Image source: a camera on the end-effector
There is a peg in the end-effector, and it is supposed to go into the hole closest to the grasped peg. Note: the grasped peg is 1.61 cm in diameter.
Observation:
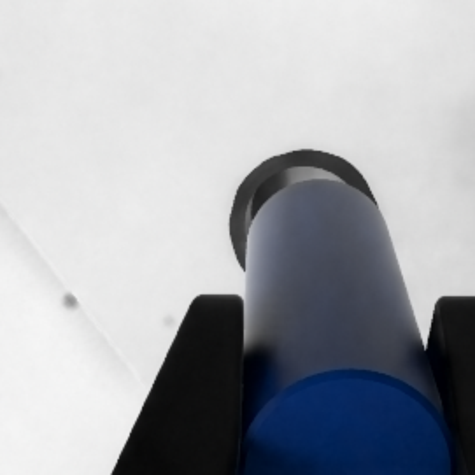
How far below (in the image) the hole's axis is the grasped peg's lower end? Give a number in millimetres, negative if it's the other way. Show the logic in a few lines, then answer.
Leading end at [318, 247], hole at [304, 226]
Gap along the axis ≈ 33.8 mm
Pushed straight in, it lands at [338, 186]
Its miss has a component of 40.6 px toward the top of the picture
Scale that way ≈ 7.03 px/mm
Offset = 40.6 / 7.03 = 5.8 mm
=> -5.8

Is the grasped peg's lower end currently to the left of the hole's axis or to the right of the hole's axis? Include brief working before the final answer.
Leading end at [318, 247], hole at [304, 226]
Gap along the axis ≈ 33.8 mm
Pushed straight in, it lands at [338, 186]
Its miss has a component of 33.4 px to the right
Scale that way ≈ 7.13 px/mm
Offset = 33.4 / 7.13 = 4.7 mm
=> right

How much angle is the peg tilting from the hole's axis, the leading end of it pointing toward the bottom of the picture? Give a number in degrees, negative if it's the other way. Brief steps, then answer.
Leading end at [318, 247]
30 mm back along its center line: [333, 361]
If it were straight, that would be at [291, 332]
The difference has a component of 29.4 px toward the bottom of the picture
At about 11.04 px/mm, that's 29.4 / 11.04 = 2.7 mm
Its tail end leans asin(2.7 / 30) = 5° that way, so its leading end points toward the top of the picture
=> -5

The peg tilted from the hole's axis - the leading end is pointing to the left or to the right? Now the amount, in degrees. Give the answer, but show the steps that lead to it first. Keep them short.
Leading end at [318, 247]
30 mm back along its center line: [333, 361]
If it were straight, that would be at [291, 332]
The difference has a component of 41.7 px to the right
At about 11.31 px/mm, that's 41.7 / 11.31 = 3.7 mm
Its tail end leans asin(3.7 / 30) = 7° that way, so its leading end points to the left
=> 7° left
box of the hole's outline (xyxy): [244, 167, 364, 285]
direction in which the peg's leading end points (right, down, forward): [-0.05, -0.18, 0.98]
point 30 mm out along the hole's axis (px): [281, 286]
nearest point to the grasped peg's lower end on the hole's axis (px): [277, 296]
